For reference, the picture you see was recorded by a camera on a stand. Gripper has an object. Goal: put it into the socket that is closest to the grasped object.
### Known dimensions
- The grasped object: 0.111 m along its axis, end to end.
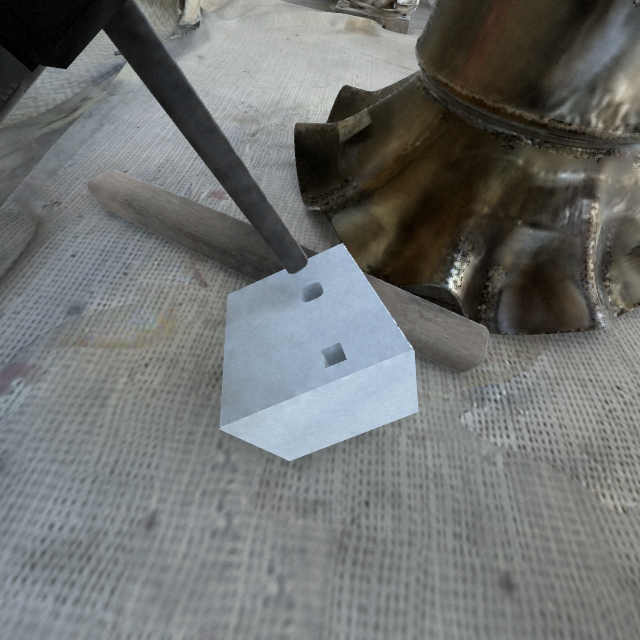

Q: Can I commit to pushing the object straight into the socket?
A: Not yet. Tilt the object's rear end 9 degrees right and 12 degrees towards the camera, pivoting on its leading end. Move the object 2.0 mm away from the camera. Then push it straight in.
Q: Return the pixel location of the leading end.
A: (299, 266)
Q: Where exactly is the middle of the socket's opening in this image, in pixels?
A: (311, 292)
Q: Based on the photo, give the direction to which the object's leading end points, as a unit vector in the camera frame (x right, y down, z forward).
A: [0.51, 0.66, 0.55]
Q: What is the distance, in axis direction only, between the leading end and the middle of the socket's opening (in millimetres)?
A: 12.5 mm
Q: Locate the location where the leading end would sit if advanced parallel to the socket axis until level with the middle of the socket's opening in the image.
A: (313, 295)
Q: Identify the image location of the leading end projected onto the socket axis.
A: (297, 264)
